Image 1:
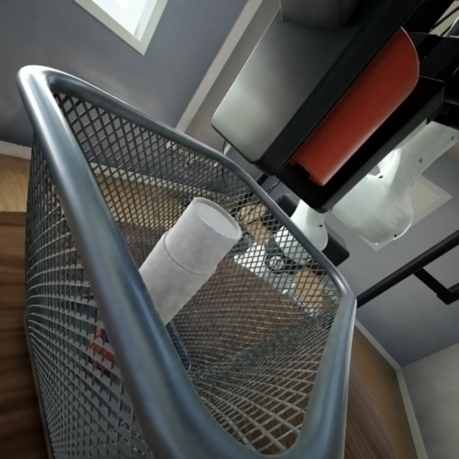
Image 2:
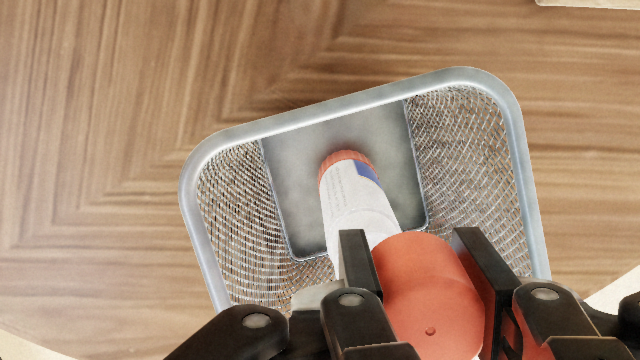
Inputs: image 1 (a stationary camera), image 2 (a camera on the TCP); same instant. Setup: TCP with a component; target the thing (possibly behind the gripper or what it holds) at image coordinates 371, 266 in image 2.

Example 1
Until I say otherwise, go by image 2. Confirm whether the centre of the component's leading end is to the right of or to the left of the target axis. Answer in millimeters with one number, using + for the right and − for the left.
9
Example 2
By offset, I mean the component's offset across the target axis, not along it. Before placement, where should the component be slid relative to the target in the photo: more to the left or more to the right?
It should be slid more to the left.
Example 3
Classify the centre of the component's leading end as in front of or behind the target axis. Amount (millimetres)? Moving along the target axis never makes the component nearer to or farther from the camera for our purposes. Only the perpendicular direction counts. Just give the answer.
8 mm in front
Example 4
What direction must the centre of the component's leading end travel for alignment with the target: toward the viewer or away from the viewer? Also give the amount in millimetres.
8 mm away
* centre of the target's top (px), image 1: (218, 217)
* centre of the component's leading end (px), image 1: (283, 154)
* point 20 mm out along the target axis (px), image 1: (253, 174)
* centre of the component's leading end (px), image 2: (410, 278)
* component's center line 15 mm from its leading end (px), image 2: (421, 307)
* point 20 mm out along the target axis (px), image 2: (380, 296)
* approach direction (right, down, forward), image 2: [-0.04, -0.28, 0.96]
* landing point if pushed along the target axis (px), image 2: (392, 235)
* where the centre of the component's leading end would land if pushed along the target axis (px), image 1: (217, 233)
